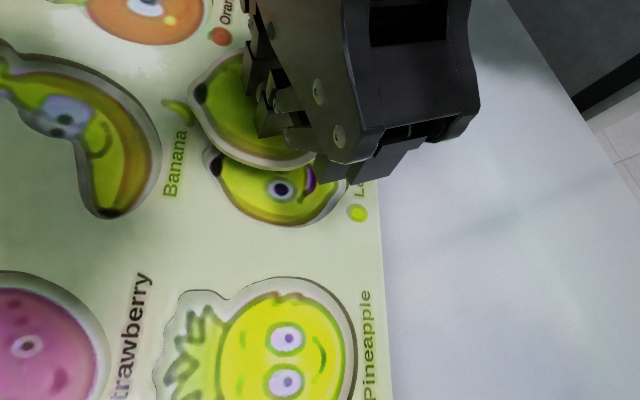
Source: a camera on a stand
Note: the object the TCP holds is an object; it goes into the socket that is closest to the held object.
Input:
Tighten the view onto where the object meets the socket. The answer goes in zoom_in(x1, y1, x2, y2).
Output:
zoom_in(90, 10, 390, 310)
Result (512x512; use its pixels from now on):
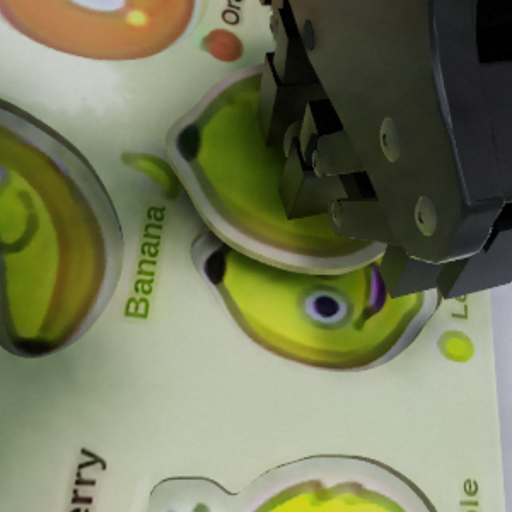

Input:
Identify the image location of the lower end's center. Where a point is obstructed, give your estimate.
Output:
(306, 170)

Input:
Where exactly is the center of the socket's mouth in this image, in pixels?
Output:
(326, 267)

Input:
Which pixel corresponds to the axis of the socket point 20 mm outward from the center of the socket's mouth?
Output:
(352, 222)

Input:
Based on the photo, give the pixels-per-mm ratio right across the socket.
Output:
4.4

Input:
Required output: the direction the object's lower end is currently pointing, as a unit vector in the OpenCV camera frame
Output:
[-0.29, 0.24, 0.93]

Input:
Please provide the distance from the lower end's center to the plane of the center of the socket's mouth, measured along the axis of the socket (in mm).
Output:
11.2 mm

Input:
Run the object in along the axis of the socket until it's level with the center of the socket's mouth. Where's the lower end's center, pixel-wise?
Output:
(295, 197)

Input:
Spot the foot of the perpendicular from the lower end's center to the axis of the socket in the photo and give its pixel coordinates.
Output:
(340, 243)

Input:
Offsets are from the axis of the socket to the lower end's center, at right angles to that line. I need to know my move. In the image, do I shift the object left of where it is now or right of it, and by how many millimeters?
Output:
Right of it, 13.2 mm

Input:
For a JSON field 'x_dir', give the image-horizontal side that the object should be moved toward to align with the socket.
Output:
right

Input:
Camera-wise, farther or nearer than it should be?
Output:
Farther

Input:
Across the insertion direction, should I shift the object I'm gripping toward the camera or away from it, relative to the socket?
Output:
I should shift it toward the camera.

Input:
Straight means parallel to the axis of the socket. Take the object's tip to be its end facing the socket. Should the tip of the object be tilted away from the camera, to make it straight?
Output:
No
